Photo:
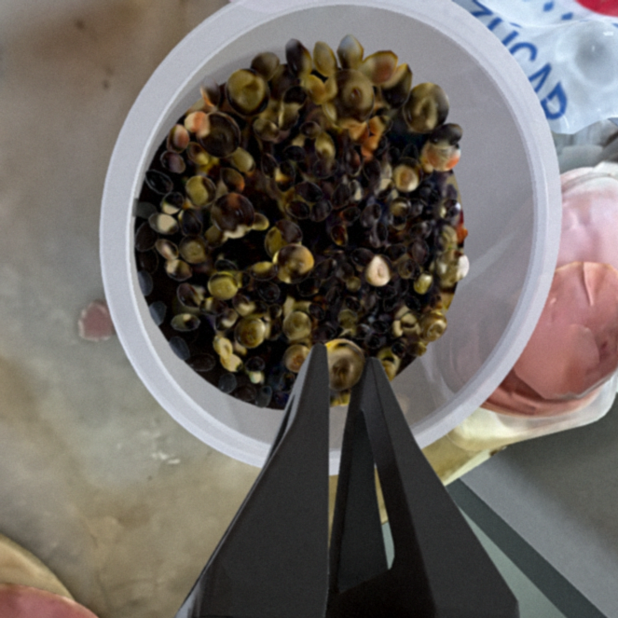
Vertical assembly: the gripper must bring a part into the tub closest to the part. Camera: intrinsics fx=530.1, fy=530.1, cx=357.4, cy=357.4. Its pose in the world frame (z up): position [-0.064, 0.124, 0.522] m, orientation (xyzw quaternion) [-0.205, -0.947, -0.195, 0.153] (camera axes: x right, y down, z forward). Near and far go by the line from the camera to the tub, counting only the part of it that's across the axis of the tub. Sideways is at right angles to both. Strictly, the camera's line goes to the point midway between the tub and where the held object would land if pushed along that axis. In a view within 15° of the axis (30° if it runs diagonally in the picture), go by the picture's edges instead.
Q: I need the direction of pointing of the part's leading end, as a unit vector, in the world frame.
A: [-0.04, -0.04, -1.00]
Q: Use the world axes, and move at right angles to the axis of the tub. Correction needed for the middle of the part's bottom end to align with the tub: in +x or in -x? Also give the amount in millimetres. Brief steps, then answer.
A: Move down in the image ≈ -35.2 mm, along [0.81, 0.59, 0.00]
Move away from the camera ≈ 18.4 mm, along [-0.59, 0.81, 0.00]
x: -35.2 × 0.81 + 18.4 × -0.59 = -39.4 mm
Answer: 39.4 mm -x
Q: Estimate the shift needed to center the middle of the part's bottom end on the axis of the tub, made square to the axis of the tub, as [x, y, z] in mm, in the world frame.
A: [-39.3, -6.0, 0.0]
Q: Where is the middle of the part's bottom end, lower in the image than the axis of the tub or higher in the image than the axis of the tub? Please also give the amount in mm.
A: 35.2 mm lower
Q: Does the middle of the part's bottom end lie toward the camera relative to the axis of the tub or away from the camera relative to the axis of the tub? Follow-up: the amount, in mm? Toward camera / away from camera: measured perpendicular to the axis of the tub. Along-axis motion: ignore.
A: 18.4 mm toward
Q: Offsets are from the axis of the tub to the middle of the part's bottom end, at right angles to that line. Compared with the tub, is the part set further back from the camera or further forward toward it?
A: Further forward
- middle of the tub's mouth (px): (367, 259)
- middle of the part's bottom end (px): (336, 360)
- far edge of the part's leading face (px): (355, 370)
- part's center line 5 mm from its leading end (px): (341, 367)
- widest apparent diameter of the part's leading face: 49 px
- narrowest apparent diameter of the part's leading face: 42 px
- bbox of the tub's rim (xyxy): [128, 3, 547, 458]
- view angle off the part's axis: 29°
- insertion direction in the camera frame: [-0.37, -0.31, 0.88]
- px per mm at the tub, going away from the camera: 2.3
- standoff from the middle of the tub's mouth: 59.4 mm
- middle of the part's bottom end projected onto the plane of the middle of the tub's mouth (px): (286, 313)
